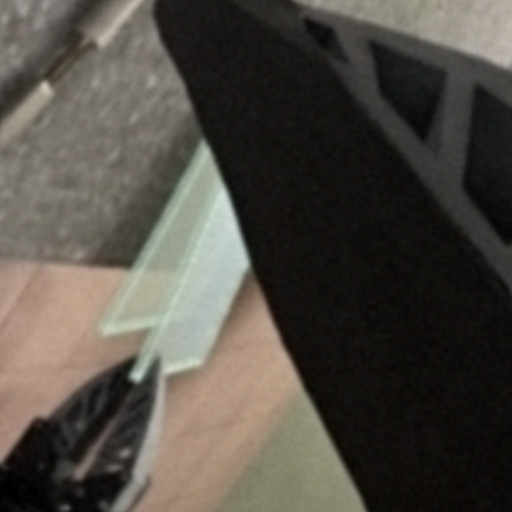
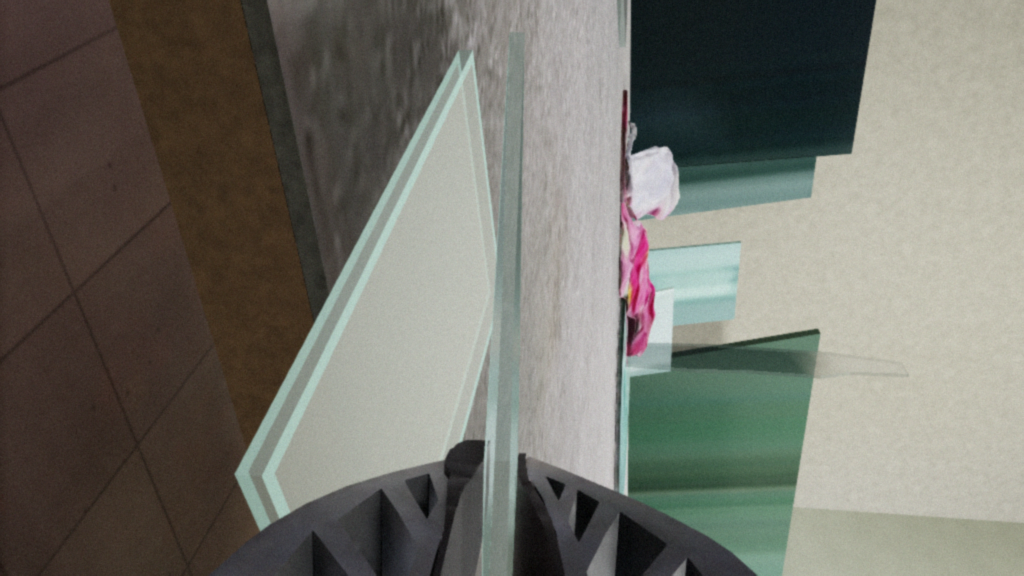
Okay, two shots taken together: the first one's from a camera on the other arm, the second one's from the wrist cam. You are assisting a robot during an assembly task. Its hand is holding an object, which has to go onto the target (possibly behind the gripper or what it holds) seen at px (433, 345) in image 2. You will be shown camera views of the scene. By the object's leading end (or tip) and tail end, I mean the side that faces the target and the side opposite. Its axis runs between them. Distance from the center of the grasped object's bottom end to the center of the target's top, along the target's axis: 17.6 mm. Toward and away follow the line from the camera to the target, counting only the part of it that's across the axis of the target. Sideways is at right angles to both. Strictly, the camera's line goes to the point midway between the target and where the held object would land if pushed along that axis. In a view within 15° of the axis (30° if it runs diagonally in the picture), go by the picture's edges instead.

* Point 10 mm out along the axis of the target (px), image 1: (226, 222)
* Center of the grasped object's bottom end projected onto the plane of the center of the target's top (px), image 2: (419, 343)
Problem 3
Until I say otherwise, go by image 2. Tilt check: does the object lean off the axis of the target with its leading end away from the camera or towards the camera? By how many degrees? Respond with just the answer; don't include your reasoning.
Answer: Towards, 10°
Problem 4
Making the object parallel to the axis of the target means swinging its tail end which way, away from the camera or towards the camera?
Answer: Towards
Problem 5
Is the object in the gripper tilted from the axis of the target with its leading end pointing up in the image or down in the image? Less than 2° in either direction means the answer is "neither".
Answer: neither
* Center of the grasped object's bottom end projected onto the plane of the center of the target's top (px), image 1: (197, 227)
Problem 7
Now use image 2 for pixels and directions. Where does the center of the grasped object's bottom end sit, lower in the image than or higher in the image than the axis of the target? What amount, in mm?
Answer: Higher, 0.5 mm
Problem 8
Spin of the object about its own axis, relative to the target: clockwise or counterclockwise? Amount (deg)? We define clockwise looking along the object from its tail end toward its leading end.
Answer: Clockwise, 3°
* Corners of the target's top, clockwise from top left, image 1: (239, 82), (311, 92), (185, 321), (100, 335)
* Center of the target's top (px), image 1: (212, 213)
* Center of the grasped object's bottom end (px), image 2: (496, 346)
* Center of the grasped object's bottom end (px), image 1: (221, 243)
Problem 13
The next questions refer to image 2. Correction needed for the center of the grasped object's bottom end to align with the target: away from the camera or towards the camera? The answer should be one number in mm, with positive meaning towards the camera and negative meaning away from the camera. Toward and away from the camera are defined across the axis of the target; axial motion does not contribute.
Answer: -11.7
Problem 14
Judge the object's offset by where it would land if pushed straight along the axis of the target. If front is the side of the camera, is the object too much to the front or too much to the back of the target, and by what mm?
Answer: Too much to the front, 11.7 mm.
